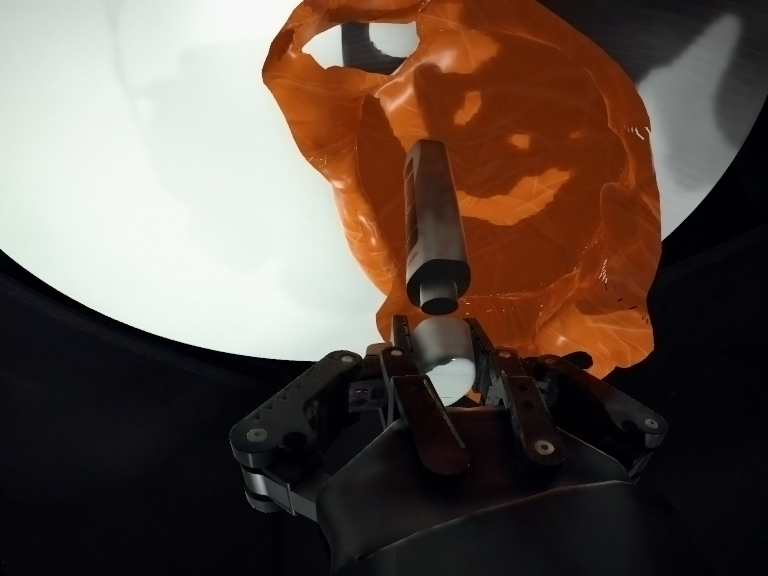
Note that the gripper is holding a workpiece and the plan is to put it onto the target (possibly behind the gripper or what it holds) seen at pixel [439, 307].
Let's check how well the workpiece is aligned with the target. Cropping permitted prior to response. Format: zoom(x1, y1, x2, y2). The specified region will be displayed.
zoom(360, 260, 520, 420)
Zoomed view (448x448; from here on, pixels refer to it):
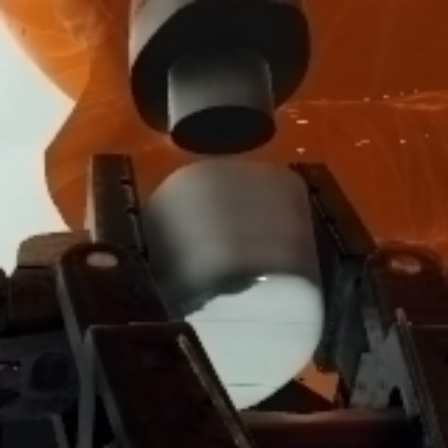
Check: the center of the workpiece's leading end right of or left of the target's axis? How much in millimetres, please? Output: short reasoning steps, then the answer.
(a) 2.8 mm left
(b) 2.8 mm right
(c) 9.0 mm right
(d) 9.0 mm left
Leading end at (214, 246), target at (223, 133)
Gap along the axis ≈ 17.4 mm
Pushed straight on, it lands at (209, 155)
Its miss has a component of 15.8 px left
Scale that way ≈ 5.73 px/mm
Offset = 15.8 / 5.73 = 2.8 mm
Answer: a
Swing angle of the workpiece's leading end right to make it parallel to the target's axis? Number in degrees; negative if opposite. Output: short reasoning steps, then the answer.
Leading end at (214, 246)
20 mm back along its center line: (223, 349)
If it were straight, that would be at (219, 360)
The difference has a component of 4.7 px right
At about 6.26 px/mm, that's 4.7 / 6.26 = 0.8 mm
Its rear end leans asin(0.8 / 20) = 2° that way, so its leading end points left
Answer: 2
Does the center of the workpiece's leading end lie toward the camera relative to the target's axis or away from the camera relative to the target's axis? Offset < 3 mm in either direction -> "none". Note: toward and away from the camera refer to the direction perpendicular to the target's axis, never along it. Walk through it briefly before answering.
Leading end at (214, 246), target at (223, 133)
Gap along the axis ≈ 17.4 mm
Pushed straight on, it lands at (209, 155)
Its miss has a component of 21.4 px away from the camera
Scale that way ≈ 2.66 px/mm
Offset = 21.4 / 2.66 = 8.0 mm
Answer: Away
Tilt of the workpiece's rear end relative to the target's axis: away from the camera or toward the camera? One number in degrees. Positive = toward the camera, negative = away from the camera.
13
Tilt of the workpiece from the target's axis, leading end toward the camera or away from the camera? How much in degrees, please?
13° away
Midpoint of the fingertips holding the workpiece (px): (203, 207)
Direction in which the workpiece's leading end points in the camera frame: [0.02, -0.70, 0.71]
